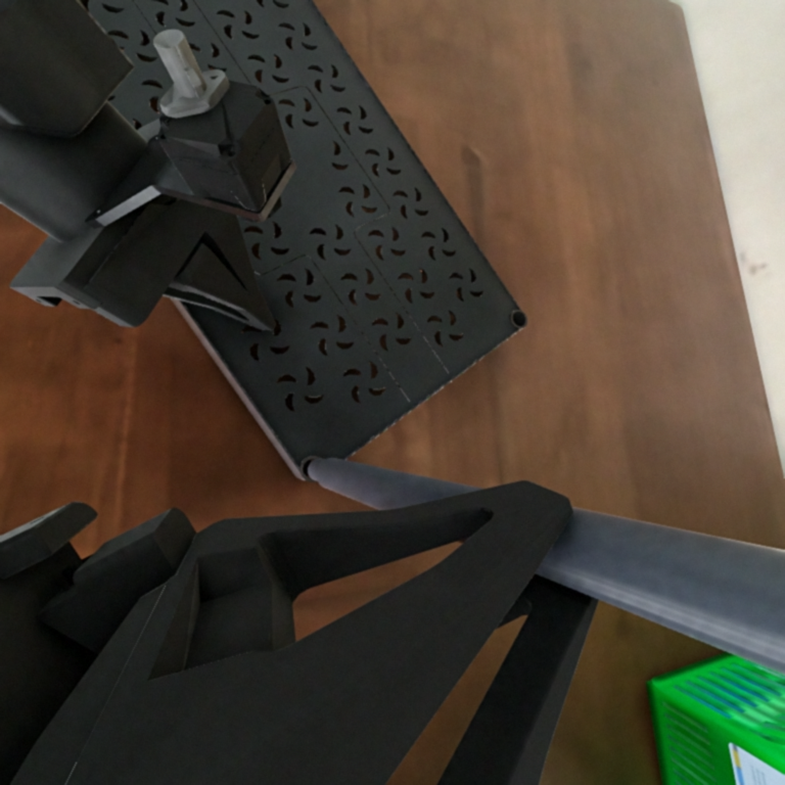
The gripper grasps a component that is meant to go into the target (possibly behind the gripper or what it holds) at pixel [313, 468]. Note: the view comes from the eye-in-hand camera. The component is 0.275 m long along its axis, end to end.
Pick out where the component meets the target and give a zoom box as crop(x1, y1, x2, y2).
crop(270, 410, 380, 520)
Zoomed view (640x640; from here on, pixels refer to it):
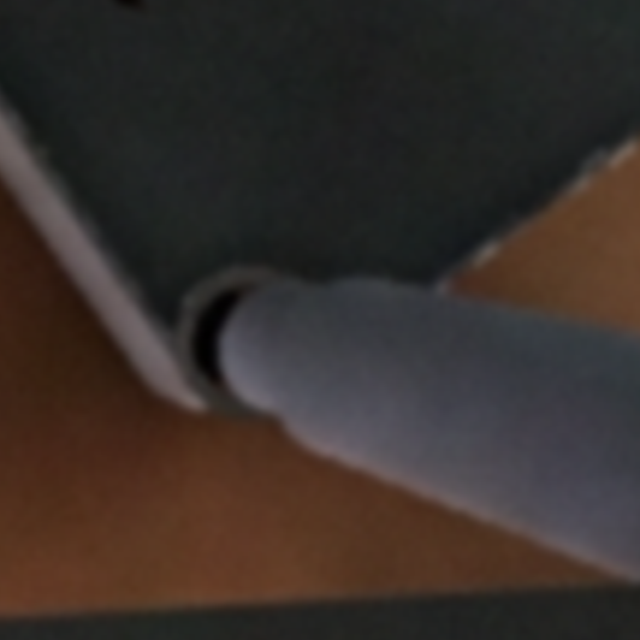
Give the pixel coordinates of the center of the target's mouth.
[252, 341]
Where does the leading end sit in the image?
[282, 345]
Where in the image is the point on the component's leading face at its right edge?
[343, 342]
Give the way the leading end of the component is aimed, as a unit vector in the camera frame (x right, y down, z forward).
[-0.53, 0.07, 0.85]
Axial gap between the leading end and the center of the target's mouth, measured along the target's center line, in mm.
Unclear when looking along the axis: roughly 25 to 50 mm. A look from the side would help.
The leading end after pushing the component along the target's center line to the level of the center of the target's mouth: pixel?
[252, 339]
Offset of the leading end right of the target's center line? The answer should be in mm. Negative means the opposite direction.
0.1
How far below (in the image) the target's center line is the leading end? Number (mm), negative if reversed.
-0.2
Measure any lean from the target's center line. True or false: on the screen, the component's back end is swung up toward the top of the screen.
False
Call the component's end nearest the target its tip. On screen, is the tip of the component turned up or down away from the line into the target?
up
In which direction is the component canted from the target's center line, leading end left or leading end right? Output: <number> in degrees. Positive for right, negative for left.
-14.3
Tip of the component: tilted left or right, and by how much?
Left by 14.3°
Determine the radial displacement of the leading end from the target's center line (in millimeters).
0.2 mm
